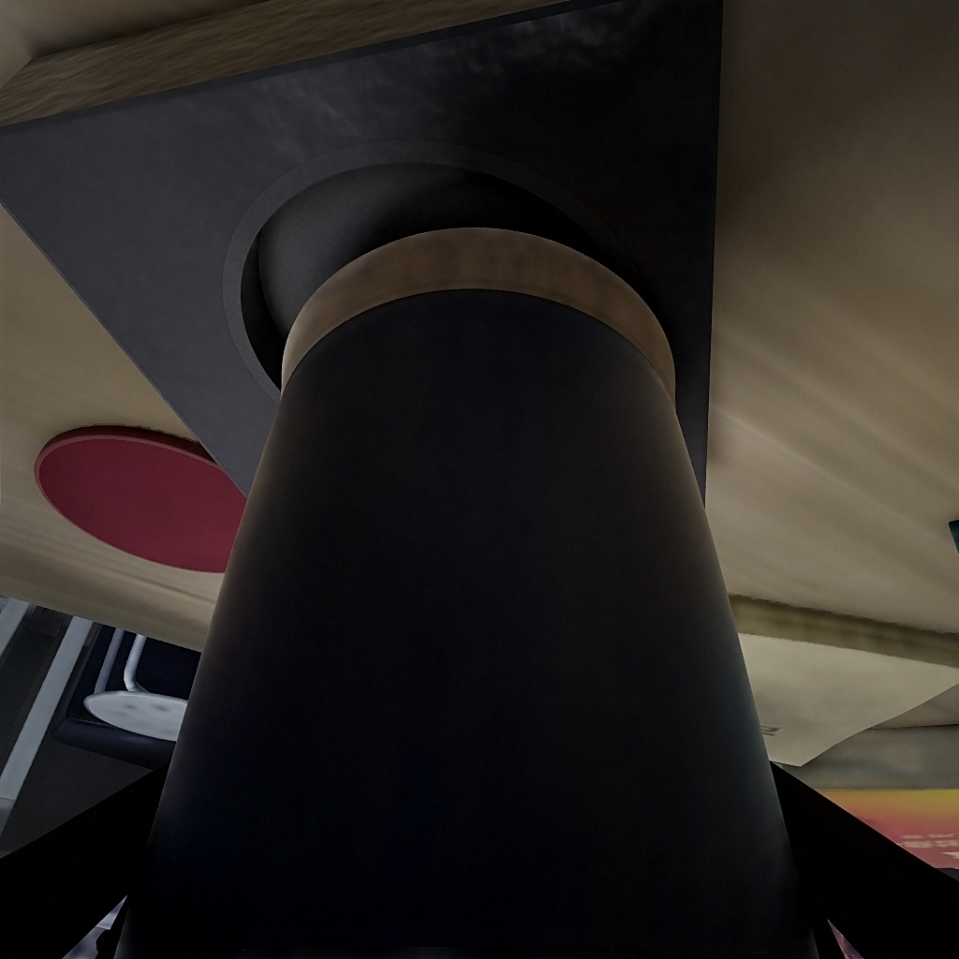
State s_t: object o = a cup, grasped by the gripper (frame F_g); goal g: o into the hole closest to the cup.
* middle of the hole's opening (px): (437,351)
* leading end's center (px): (478,399)
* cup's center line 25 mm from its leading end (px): (476,488)
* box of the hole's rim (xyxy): [240, 162, 634, 471]
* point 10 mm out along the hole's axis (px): (430,385)
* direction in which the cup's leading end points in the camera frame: [0.02, -0.76, 0.65]
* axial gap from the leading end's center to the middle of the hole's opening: 6.6 mm
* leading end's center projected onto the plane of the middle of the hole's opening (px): (481,376)
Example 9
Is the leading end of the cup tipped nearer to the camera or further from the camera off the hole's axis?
further
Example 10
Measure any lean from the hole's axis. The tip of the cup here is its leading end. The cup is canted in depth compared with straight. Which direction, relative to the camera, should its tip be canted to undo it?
Toward the camera
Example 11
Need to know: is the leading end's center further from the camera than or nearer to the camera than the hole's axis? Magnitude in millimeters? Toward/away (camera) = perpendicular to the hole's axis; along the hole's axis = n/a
further, 5.2 mm
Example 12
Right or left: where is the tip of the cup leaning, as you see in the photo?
left
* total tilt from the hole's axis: 6°
